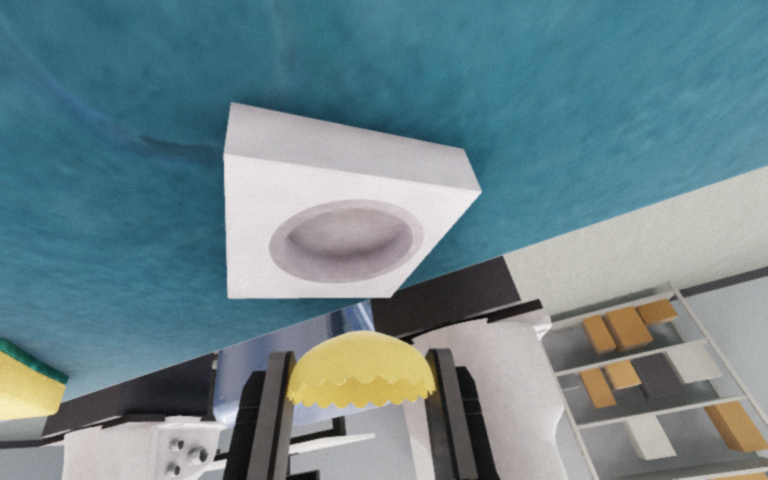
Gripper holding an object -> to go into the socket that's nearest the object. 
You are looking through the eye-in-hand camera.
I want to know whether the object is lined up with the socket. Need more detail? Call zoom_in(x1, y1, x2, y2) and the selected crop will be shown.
zoom_in(170, 110, 470, 410)
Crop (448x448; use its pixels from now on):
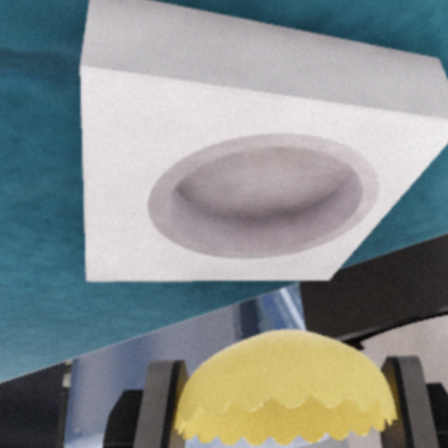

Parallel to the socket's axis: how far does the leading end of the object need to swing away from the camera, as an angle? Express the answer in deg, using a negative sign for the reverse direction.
-1

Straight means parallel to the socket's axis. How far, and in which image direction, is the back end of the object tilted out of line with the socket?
6° to the left

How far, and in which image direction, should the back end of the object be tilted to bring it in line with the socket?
6° to the right

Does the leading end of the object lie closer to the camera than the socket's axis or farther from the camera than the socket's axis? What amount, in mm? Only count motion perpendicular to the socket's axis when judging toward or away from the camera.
12.3 mm farther

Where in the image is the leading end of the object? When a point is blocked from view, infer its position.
(285, 340)

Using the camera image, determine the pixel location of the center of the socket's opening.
(268, 207)

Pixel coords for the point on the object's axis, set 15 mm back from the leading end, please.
(286, 406)

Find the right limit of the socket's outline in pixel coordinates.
(363, 195)

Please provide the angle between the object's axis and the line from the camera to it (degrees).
72

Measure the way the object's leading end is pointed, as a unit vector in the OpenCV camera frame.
[-0.06, -0.83, 0.56]

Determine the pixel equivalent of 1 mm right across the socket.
4.0

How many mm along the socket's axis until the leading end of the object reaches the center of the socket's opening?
30.5 mm

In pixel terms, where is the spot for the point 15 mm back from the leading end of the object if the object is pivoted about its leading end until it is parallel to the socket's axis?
(293, 405)

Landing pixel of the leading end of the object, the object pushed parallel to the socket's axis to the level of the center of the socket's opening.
(271, 230)

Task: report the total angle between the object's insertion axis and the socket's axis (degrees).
6
